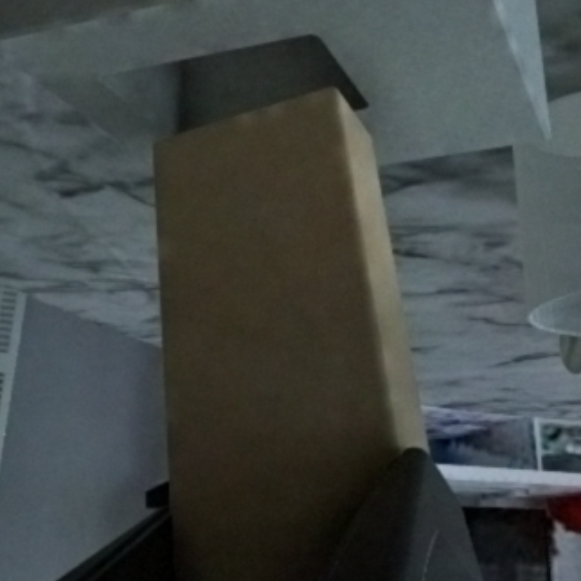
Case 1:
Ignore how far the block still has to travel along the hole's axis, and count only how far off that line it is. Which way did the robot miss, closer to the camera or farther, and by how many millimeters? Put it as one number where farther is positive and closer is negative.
+1.7 mm
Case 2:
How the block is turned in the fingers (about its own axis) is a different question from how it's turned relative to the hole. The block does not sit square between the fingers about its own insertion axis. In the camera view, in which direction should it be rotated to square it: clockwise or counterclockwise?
Counterclockwise
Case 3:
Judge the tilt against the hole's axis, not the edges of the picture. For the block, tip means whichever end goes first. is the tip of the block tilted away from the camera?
yes
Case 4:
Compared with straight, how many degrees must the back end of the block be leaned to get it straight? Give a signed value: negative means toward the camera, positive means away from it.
+4.1°
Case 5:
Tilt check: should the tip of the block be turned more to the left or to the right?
right
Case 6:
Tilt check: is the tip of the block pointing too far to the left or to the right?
left
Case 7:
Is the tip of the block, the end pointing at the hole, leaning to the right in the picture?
No
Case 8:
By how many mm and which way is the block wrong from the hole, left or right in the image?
3.7 mm right
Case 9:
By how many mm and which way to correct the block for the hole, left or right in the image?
3.7 mm left
